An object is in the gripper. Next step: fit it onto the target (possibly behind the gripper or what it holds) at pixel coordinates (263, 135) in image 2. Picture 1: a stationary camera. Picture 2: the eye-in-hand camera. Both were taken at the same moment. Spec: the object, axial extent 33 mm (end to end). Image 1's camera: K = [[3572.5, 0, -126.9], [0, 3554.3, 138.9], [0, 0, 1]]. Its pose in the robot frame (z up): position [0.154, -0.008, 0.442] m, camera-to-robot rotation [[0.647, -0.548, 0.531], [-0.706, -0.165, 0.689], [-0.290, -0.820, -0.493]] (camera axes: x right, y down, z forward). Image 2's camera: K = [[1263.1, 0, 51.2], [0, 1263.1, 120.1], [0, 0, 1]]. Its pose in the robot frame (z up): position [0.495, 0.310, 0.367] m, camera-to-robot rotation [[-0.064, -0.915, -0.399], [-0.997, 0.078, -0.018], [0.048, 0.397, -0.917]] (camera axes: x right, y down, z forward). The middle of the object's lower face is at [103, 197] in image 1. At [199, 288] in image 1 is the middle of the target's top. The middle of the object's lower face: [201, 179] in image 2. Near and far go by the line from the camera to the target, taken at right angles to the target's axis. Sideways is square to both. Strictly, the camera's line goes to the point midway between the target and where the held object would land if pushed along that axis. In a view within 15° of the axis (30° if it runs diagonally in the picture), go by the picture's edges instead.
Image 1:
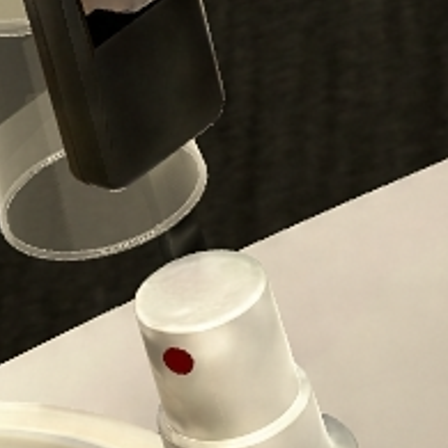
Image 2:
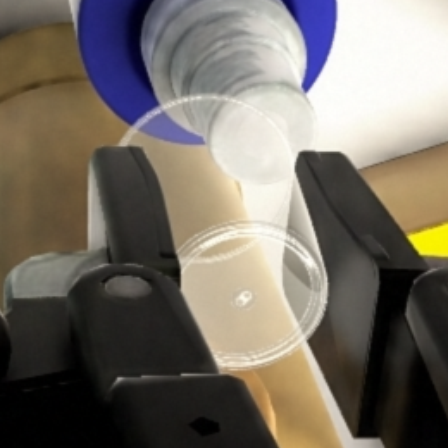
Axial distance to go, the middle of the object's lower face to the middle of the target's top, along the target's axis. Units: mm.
12 mm
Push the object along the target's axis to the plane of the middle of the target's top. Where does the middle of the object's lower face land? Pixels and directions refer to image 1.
[127, 273]
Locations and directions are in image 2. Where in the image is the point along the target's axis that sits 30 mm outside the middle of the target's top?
[309, 227]
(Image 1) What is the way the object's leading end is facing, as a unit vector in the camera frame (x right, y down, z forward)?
[0.29, 0.82, 0.49]
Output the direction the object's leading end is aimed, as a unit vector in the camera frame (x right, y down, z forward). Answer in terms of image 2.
[-0.05, -0.40, 0.92]
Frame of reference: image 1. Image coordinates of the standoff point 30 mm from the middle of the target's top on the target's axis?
[139, 94]
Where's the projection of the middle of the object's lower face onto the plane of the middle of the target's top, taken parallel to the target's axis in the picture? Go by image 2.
[189, 145]
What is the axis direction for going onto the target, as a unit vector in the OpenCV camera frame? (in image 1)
[0.29, 0.82, 0.49]
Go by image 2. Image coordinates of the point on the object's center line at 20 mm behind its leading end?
[225, 247]
